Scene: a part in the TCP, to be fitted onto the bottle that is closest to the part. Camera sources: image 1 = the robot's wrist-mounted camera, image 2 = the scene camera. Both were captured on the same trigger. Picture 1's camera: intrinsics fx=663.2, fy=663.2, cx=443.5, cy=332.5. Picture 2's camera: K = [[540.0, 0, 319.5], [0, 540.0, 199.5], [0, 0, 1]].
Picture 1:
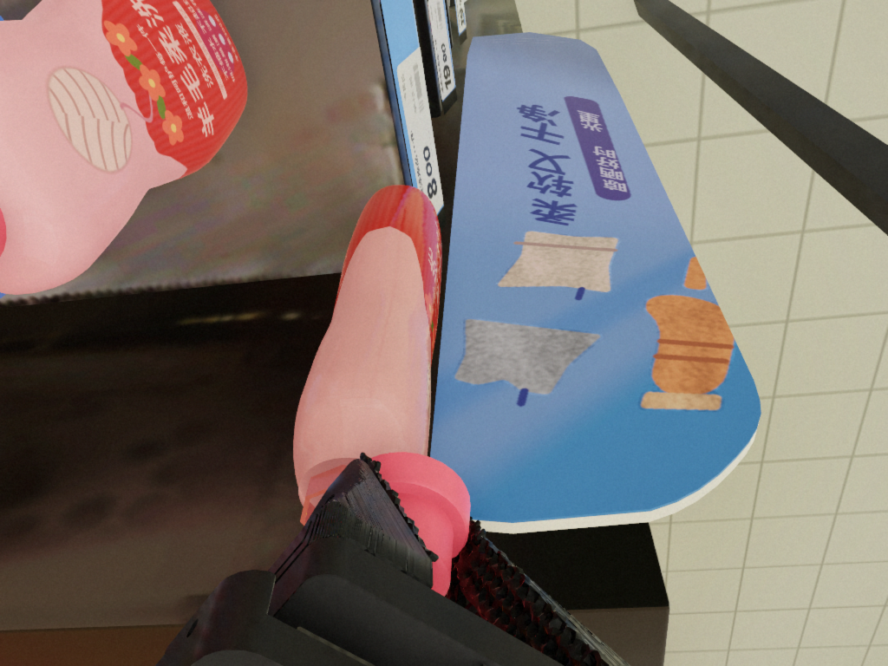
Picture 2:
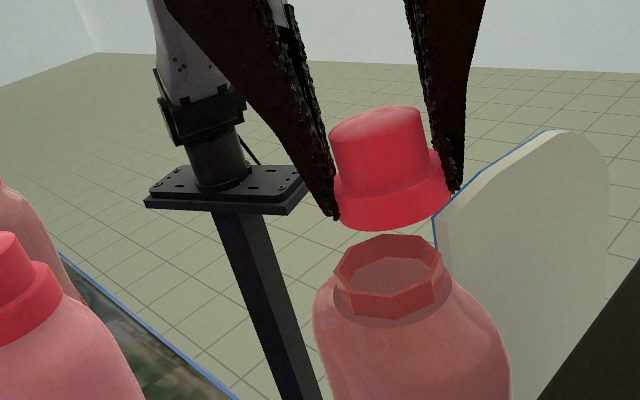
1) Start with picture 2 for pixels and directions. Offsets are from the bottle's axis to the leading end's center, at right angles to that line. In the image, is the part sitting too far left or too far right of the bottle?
Right
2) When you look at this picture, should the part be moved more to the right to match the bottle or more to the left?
left
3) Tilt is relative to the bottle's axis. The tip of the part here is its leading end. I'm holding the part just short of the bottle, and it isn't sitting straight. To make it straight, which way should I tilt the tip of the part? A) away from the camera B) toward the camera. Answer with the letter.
A
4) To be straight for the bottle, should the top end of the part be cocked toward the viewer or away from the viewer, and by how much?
Toward the viewer, 3.6°
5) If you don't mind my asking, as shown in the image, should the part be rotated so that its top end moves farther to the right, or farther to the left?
Its top end should move 3.6° farther to the right.
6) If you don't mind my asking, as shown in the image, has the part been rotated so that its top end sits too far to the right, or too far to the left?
Its top end sits 3.6° too far to the left.
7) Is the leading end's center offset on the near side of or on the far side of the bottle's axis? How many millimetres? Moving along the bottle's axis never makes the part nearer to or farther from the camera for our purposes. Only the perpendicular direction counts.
23.4 mm to the far side
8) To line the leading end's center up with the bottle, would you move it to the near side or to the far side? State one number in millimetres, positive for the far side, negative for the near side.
-23.4
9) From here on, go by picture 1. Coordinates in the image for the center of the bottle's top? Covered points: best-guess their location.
(348, 519)
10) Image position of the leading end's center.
(405, 502)
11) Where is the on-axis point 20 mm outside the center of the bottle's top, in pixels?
(337, 576)
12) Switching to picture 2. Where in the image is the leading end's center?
(393, 200)
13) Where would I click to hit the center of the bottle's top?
(386, 262)
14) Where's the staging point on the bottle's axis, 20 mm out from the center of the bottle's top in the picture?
(373, 202)
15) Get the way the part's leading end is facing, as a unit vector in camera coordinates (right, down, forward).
[0.29, 0.87, 0.40]
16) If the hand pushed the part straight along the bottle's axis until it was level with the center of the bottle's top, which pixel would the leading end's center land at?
(396, 216)
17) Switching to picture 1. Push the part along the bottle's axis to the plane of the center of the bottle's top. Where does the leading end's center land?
(407, 486)
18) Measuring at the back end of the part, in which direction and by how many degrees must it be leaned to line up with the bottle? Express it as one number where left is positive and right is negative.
-1.6°
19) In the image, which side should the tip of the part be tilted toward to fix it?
Left
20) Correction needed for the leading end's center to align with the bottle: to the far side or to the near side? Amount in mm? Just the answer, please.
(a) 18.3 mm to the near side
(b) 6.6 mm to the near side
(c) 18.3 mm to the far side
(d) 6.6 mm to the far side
c
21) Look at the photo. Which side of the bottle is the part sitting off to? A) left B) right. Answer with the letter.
B
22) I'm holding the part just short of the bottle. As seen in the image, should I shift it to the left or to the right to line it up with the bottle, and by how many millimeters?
To the left, 15.7 mm
